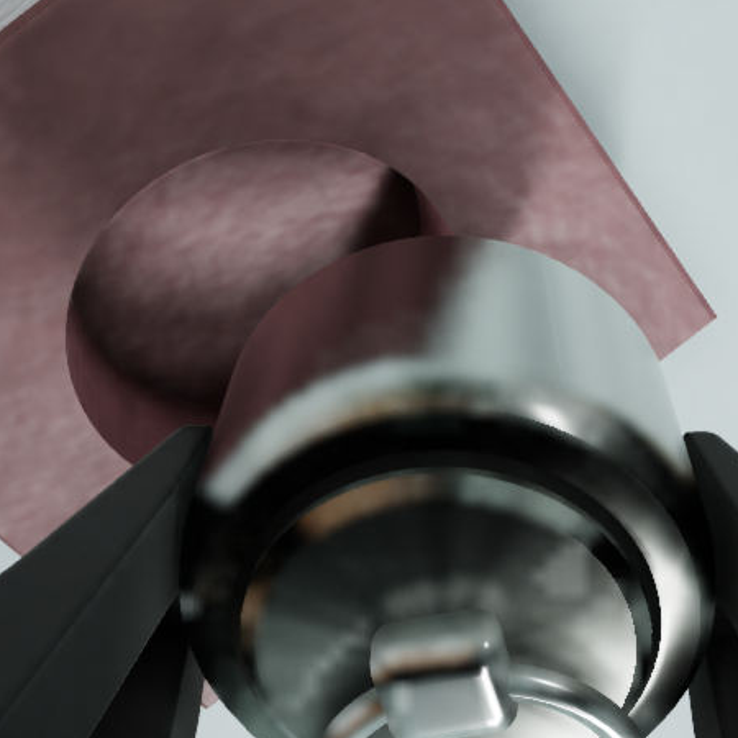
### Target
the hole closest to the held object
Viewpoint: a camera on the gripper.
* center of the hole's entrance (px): (275, 329)
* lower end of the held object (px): (447, 433)
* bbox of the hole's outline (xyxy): [65, 138, 466, 500]
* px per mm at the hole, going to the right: 9.0
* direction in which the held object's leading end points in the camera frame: [0.03, -0.36, 0.93]
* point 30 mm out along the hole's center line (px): (326, 488)
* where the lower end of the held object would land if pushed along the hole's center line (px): (396, 334)
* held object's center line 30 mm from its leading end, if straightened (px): (556, 647)
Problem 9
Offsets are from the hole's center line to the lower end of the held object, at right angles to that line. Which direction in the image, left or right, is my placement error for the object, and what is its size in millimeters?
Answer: Right, 12.4 mm
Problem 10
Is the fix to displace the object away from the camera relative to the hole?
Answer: No
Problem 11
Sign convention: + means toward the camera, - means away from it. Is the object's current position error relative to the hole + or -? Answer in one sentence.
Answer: The error is -.
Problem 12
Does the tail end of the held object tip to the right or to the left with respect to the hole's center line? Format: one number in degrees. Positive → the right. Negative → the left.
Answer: -16
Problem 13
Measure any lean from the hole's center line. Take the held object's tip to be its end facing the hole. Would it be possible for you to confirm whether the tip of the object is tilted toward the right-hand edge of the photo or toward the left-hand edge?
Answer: It is tilted toward the right-hand edge.
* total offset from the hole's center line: 14.3 mm
